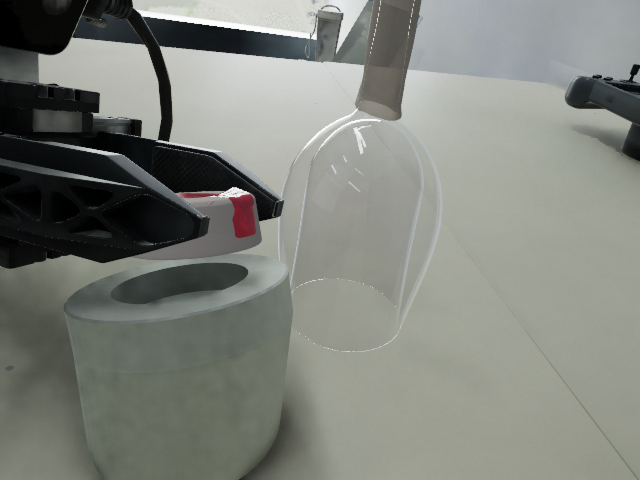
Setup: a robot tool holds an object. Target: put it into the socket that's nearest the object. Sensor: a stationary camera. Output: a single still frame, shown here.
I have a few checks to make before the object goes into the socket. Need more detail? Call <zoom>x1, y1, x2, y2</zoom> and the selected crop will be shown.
<zoom>0, 50, 340, 390</zoom>
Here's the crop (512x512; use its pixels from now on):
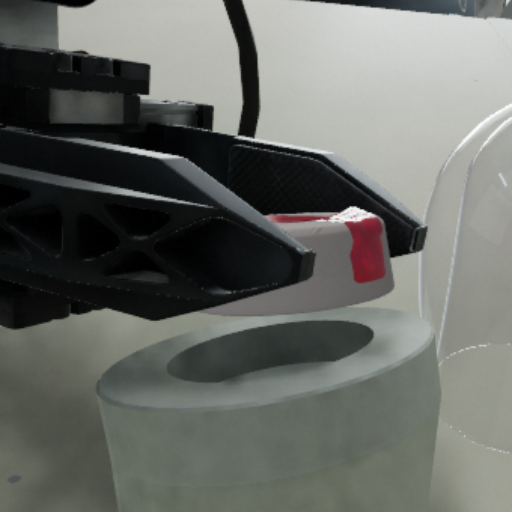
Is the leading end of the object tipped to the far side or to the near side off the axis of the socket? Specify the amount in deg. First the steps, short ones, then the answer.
If it were straight, the object would be seen about 79° from end-on
It's seen about 80° from end-on
Its back end leans 80 - 79 = 1° to the far side, so its leading end points to the near side
Final answer: near side, 1°
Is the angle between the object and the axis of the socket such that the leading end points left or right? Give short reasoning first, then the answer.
Leading end at [293, 294]
10 mm back along its center line: [289, 244]
If it were straight, that would be at [286, 245]
The difference has a component of 3.1 px right
At about 5.22 px/mm, that's 3.1 / 5.22 = 0.6 mm
Its back end leans asin(0.6 / 10) = 3° that way, so its leading end points left
Final answer: left
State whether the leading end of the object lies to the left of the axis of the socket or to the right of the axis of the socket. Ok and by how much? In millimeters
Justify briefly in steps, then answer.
Leading end at [293, 294], socket at [273, 347]
Gap along the axis ≈ 10.8 mm
Pushed straight in, it lands at [301, 346]
Its miss has a component of 28.4 px right
Scale that way ≈ 5.08 px/mm
Offset = 28.4 / 5.08 = 5.6 mm
Final answer: right, 5.6 mm
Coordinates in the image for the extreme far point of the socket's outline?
[271, 324]
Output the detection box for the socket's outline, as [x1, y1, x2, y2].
[166, 320, 373, 382]
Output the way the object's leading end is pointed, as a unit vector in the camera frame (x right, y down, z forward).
[0.04, 0.98, 0.18]
